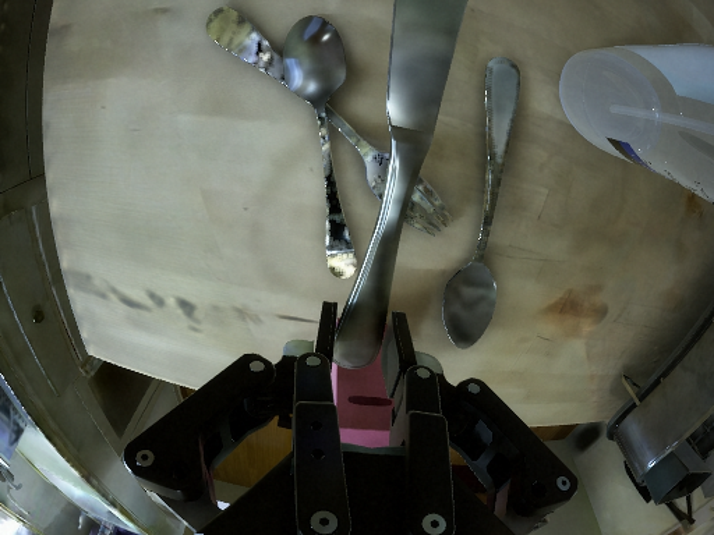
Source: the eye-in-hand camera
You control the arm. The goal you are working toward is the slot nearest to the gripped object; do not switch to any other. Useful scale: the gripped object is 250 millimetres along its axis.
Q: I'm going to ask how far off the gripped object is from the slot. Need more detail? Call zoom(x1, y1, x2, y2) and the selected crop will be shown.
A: zoom(210, 120, 510, 420)
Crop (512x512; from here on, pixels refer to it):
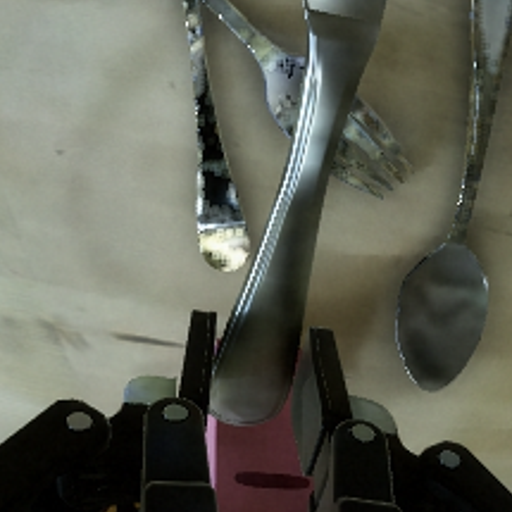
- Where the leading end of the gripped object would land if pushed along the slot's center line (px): (227, 465)
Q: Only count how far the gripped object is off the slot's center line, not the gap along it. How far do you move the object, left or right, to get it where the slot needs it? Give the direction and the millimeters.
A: 16.0 mm right
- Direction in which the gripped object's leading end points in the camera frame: [-0.16, 0.76, 0.63]
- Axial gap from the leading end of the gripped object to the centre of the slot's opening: 22.2 mm
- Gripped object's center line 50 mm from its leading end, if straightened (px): (272, 289)
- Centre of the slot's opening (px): (272, 480)
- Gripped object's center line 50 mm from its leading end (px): (268, 312)
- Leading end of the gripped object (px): (239, 422)
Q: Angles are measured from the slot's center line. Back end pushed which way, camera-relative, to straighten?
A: Away from the camera.
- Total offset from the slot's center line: 16.0 mm
